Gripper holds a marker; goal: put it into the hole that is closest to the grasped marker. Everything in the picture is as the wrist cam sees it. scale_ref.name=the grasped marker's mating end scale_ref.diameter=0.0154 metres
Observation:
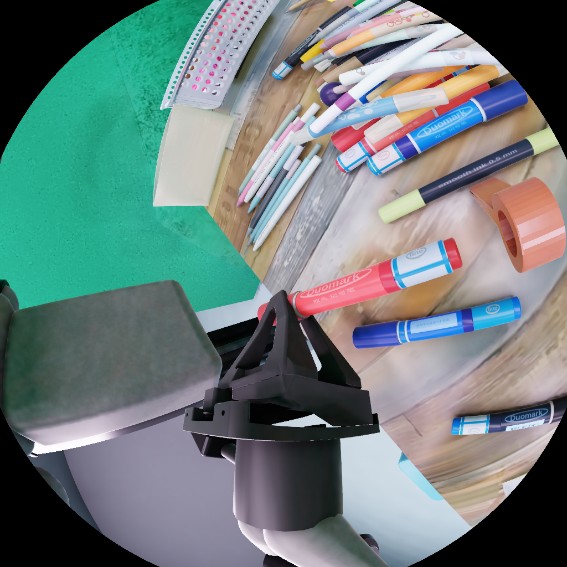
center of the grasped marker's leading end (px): (458,251)
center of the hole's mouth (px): (507,233)
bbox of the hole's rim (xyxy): [498, 209, 517, 257]
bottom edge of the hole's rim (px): (515,257)
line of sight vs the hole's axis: 76°
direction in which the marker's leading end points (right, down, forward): [0.62, -0.28, -0.73]
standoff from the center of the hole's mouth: 25 mm
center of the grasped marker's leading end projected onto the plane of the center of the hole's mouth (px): (505,233)
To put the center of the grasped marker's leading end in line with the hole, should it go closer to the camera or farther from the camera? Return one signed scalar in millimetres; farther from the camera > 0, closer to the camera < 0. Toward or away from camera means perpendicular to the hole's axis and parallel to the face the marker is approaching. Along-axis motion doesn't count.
-4
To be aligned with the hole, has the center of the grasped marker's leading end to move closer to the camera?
yes
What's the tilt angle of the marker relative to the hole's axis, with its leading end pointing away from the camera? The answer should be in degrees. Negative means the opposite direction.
0
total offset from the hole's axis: 4 mm
